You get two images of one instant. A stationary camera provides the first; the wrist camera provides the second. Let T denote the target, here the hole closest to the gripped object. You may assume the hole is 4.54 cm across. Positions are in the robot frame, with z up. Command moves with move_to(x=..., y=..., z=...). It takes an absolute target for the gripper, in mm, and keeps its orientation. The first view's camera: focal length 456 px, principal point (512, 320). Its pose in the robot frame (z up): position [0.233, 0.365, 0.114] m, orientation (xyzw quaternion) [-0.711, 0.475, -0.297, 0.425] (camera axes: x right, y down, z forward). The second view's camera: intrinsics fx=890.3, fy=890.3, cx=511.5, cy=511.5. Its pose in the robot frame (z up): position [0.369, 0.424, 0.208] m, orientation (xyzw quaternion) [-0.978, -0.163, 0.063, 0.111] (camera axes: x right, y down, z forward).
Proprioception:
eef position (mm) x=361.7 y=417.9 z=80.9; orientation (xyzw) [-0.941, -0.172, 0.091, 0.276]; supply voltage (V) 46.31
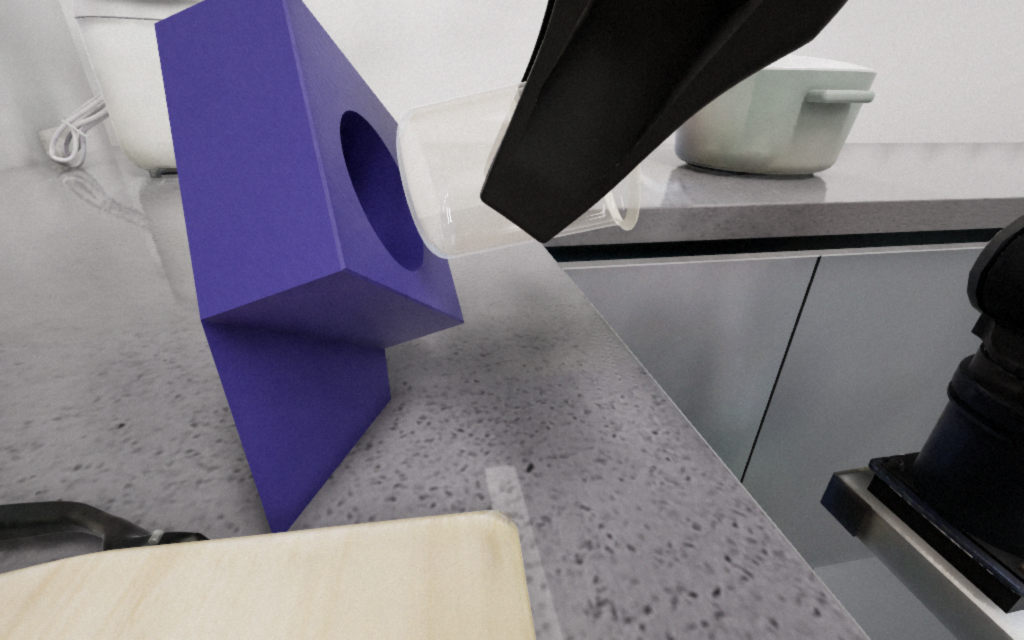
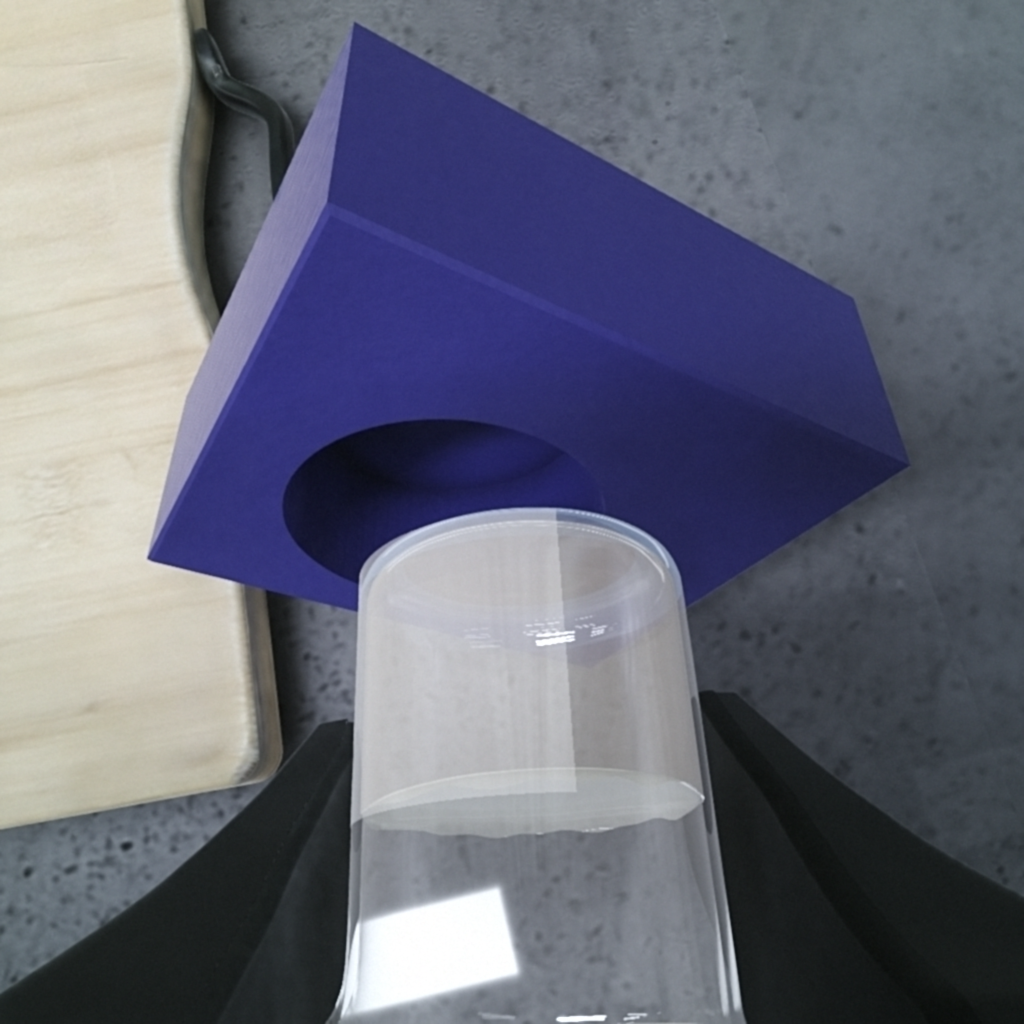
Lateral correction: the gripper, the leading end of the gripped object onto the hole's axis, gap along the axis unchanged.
move_to(x=352.0, y=415.0, z=83.8)

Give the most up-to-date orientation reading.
[-0.941, -0.172, 0.091, 0.276]
